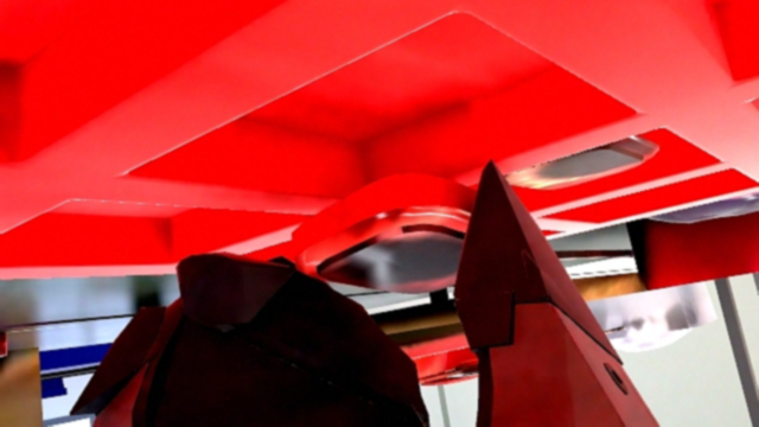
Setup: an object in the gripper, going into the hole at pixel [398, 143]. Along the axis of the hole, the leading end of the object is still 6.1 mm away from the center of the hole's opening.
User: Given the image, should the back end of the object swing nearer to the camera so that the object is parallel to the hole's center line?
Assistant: no
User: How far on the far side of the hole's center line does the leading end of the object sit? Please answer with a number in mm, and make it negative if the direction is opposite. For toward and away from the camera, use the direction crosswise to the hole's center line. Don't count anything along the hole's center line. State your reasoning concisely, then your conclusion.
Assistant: Leading end at (410,217), hole at (398,143)
Gap along the axis ≈ 6.1 mm
Pushed straight in, it lands at (404,185)
Its miss has a component of 41.1 px further from the camera
Scale that way ≈ 1.56 px/mm
Offset = 41.1 / 1.56 = 26.3 mm
=> 26.3
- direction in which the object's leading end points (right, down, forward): [-0.14, -0.91, 0.39]
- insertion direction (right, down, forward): [-0.16, -0.97, 0.19]
